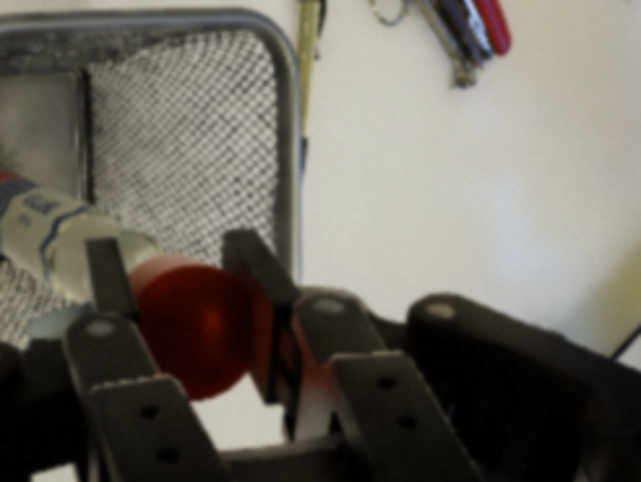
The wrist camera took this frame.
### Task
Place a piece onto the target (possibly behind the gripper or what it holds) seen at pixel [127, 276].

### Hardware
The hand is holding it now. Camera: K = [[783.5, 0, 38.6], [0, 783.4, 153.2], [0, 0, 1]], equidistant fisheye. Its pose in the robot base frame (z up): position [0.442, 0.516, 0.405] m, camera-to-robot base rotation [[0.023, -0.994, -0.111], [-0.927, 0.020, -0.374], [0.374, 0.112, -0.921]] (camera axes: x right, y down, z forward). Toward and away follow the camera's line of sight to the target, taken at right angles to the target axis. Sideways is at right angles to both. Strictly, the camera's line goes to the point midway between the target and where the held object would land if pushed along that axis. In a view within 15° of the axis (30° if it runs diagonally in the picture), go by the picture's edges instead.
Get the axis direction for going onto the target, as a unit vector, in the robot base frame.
[0.00, 0.00, -1.00]

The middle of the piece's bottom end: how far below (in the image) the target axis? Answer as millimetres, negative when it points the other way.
+3

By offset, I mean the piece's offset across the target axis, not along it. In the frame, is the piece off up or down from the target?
down

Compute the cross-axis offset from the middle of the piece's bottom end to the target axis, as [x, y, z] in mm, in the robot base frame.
[0.8, -4.5, 0.0]

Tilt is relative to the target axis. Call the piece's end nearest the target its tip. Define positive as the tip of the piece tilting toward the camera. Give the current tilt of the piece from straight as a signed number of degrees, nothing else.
-23

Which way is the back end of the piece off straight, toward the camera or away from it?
Toward the camera, by 23°.

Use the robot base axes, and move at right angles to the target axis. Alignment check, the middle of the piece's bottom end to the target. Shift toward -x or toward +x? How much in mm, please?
1 mm +x

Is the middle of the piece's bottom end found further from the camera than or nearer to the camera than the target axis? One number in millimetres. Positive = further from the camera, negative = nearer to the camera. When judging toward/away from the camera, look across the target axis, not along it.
-3

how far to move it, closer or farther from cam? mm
farther, 3 mm
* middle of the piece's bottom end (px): (172, 315)
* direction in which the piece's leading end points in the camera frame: [-0.01, 0.04, 1.00]
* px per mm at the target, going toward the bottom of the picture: 4.0
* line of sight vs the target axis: 32°
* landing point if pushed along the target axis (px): (111, 280)
